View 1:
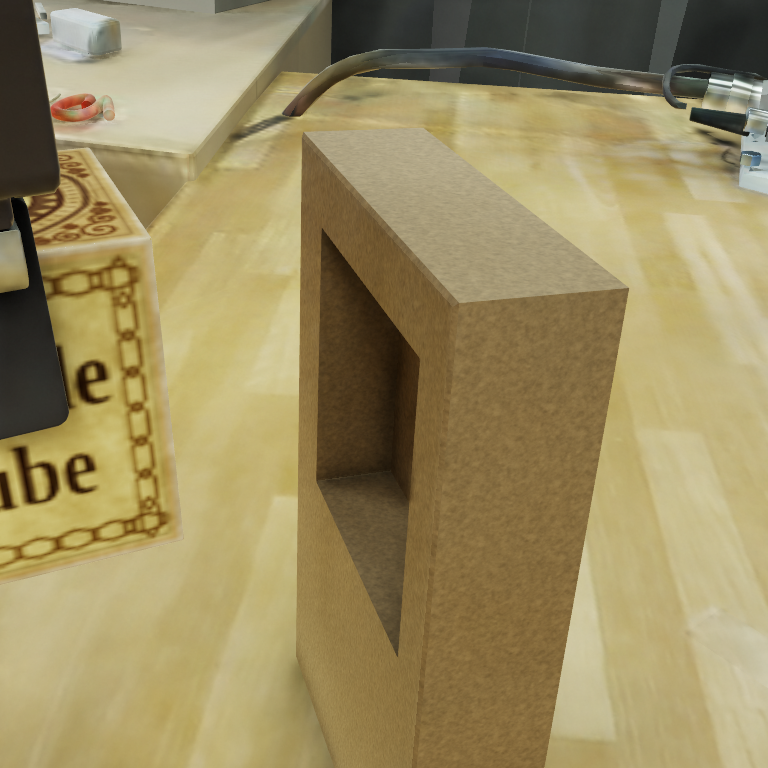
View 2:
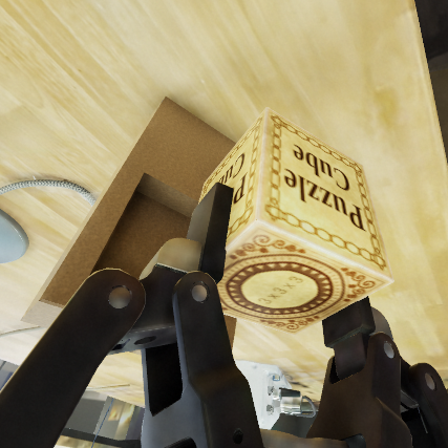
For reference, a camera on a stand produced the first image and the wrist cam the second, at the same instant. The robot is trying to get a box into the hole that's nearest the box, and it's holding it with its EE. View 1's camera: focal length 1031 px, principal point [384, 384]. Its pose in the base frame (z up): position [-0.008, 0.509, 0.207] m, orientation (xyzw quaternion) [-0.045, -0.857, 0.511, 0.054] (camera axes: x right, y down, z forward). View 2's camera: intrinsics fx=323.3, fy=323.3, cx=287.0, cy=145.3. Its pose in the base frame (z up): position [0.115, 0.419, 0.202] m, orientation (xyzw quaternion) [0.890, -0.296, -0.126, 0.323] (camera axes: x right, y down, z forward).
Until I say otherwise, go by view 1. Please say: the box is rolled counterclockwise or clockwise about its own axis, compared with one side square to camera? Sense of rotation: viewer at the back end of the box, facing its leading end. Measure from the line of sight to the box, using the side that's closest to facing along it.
clockwise

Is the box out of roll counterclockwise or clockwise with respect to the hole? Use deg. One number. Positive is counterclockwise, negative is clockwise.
+1

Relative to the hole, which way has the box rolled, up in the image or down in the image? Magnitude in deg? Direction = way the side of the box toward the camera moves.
1° up

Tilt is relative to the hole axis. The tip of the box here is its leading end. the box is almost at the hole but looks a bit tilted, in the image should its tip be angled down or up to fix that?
its tip should be angled down.

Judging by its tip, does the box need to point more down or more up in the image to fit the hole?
down
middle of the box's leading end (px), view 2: [245, 253]
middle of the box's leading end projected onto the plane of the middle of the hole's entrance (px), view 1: [330, 317]
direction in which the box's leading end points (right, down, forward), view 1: [0.92, -0.19, 0.36]
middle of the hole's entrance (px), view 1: [357, 432]
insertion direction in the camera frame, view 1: [0.95, -0.11, 0.29]
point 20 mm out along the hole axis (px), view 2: [192, 225]
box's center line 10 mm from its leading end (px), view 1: [83, 343]
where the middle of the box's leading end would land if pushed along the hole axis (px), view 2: [201, 281]
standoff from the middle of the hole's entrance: 39.6 mm
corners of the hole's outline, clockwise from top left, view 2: [144, 172], [228, 218], [206, 318], [89, 275]
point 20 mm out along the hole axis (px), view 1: [257, 444]

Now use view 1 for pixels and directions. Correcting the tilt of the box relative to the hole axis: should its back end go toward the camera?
no

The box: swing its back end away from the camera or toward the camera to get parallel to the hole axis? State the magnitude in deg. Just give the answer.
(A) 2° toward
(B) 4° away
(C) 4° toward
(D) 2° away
B
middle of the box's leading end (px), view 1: [135, 335]
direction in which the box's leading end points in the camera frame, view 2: [-0.59, 0.62, 0.51]
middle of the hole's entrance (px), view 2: [173, 240]
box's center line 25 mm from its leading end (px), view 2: [275, 227]

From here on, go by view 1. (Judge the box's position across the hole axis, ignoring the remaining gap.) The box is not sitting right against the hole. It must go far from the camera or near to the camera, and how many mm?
Near to the camera, by 11.9 mm.
